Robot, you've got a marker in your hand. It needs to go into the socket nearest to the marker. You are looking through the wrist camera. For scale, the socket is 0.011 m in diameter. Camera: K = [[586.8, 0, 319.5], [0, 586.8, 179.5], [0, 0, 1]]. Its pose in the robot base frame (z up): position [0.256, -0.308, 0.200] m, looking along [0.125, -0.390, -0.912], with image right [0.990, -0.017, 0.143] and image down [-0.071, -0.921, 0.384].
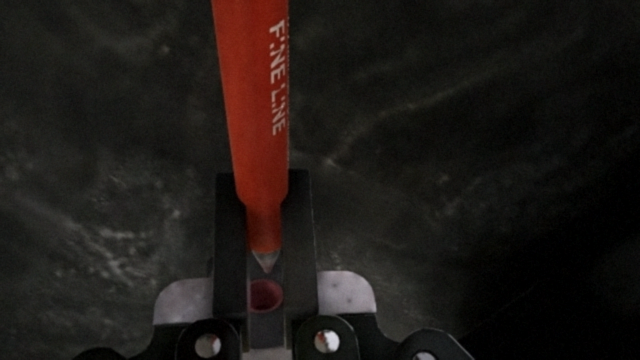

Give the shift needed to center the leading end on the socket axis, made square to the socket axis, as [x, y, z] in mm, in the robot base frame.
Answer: [-2.1, 0.0, 0.0]
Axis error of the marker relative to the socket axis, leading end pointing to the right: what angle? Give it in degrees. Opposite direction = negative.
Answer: 1
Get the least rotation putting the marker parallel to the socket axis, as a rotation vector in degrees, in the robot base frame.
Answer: [-16, 0, -1]
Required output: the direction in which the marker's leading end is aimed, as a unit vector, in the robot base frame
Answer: [0.02, -0.84, -0.54]
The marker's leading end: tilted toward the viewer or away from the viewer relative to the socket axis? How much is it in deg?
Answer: 16° away
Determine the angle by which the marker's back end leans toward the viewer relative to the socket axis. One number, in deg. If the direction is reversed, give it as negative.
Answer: 16
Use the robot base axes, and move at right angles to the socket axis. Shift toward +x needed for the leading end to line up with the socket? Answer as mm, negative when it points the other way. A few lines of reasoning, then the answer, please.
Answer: Move to the right ≈ -2.1 mm, along [1.00, -0.01, 0.03]
Move away from the viewer ≈ 0.0 mm, along [0.03, 0.28, -0.96]
x: -2.1 × 1.0 + 0.0 × 0.03 = -2.1 mm
Answer: -2.1
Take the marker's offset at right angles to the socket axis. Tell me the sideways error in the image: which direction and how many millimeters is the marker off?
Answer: Right, 2.1 mm
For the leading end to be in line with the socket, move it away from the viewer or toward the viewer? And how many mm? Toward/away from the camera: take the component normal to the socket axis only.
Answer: 0.0 mm
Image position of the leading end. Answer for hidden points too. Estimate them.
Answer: (267, 271)
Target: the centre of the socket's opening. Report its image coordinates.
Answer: (261, 295)
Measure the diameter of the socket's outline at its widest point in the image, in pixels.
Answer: 36
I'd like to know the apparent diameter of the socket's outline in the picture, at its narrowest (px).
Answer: 28
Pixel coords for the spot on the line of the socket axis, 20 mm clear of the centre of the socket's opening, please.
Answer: (259, 249)
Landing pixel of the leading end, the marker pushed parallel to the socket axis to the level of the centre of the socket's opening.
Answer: (268, 294)
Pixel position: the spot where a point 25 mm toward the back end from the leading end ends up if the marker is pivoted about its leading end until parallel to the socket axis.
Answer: (264, 207)
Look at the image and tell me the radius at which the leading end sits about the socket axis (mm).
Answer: 2.1
